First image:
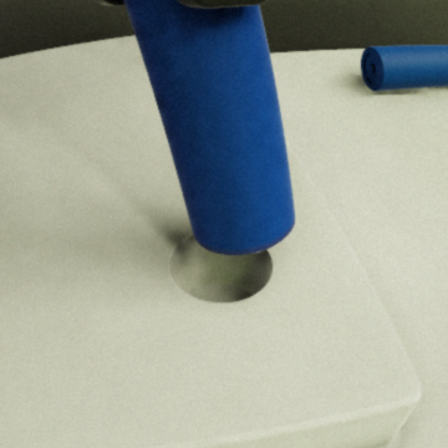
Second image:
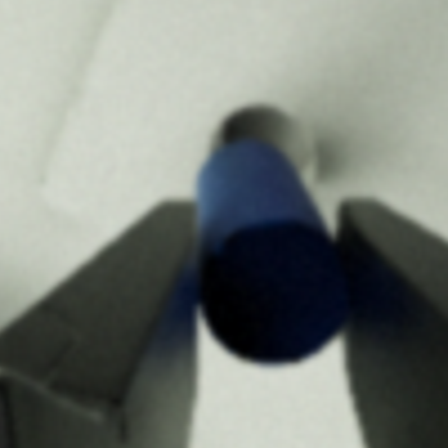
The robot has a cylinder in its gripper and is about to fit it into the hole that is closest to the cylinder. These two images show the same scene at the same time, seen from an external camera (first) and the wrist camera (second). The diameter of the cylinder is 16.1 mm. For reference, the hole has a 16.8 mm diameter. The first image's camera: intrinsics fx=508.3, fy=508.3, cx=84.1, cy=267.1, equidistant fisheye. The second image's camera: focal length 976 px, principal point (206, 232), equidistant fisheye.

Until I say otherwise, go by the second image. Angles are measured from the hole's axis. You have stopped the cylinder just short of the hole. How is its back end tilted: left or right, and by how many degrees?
Right, 8°

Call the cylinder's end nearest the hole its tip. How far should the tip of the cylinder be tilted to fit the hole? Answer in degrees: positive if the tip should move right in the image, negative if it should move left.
+8°

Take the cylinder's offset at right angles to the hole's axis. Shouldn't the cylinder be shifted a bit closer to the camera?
Yes

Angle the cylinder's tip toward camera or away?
toward
